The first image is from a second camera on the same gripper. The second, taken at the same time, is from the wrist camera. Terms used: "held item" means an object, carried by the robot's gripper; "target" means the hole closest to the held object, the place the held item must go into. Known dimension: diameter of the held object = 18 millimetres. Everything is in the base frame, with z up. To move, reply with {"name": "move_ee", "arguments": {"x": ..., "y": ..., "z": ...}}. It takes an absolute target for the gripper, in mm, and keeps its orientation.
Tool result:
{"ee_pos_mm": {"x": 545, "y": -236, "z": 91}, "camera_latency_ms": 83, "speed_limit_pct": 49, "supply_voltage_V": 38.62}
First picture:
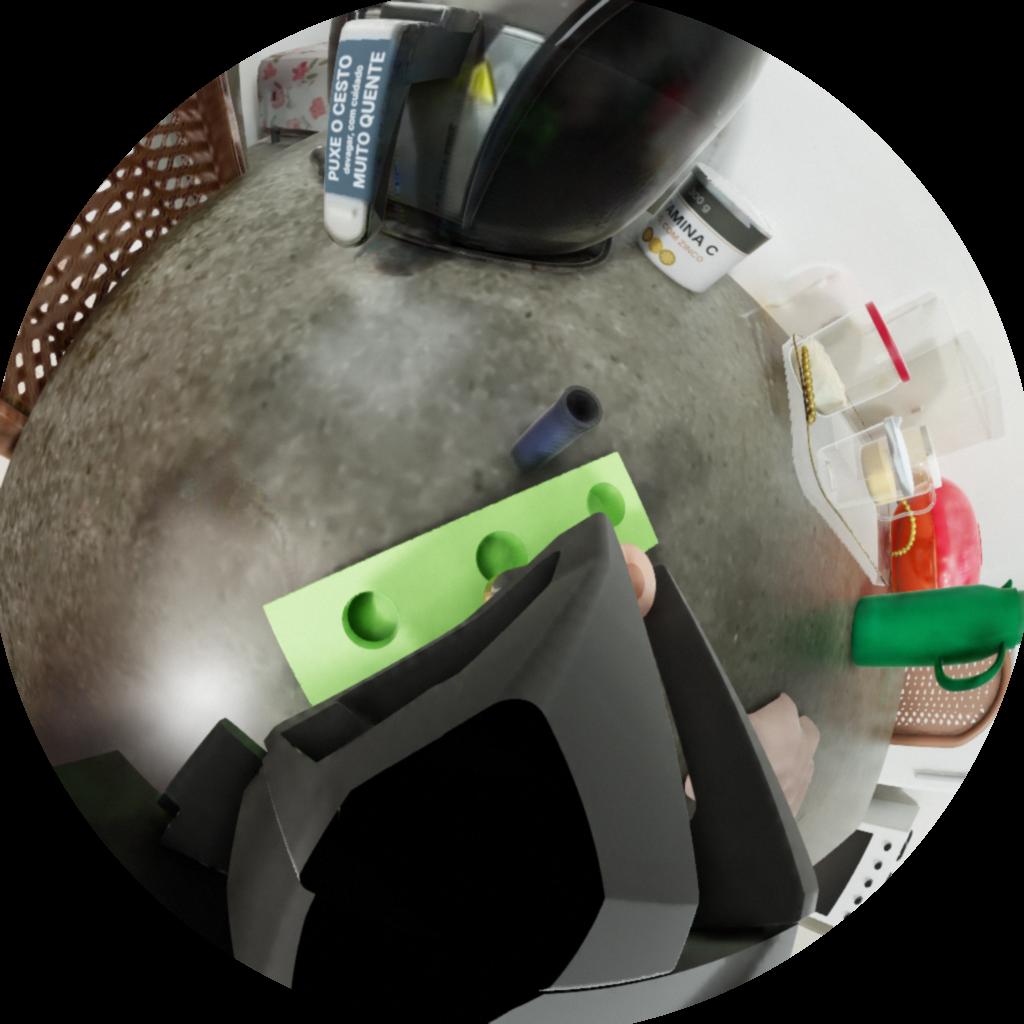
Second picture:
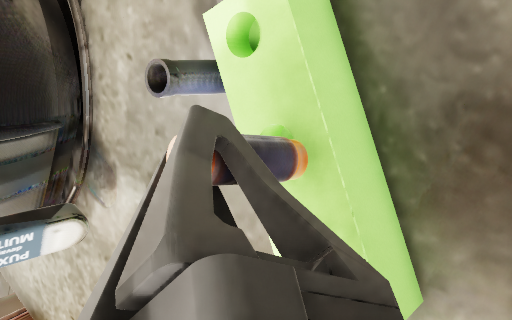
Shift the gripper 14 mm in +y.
{"name": "move_ee", "arguments": {"x": 545, "y": -222, "z": 91}}
